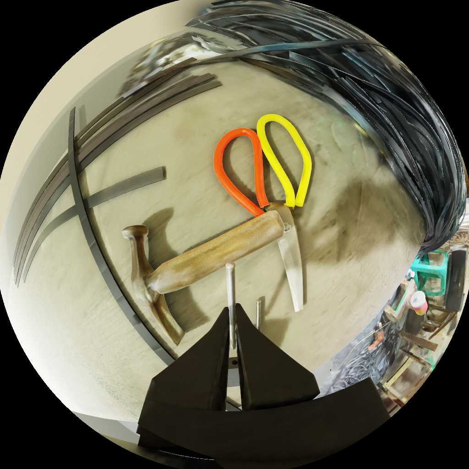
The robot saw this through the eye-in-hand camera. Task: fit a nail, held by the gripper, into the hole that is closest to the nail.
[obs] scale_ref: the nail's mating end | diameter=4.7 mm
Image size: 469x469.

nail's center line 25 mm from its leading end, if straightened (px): (233, 328)
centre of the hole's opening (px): (234, 362)
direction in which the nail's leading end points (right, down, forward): [0.02, 0.91, 0.42]

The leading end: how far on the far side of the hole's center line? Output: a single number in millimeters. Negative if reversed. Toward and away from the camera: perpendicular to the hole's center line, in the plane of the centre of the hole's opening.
9.6
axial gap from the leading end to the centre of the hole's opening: 10.6 mm
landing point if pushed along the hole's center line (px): (233, 354)

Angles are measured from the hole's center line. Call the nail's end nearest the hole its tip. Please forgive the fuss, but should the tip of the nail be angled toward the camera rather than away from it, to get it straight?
Yes

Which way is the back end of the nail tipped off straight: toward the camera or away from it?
The back end is tipped toward the camera.
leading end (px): (233, 348)
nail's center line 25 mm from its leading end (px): (233, 334)
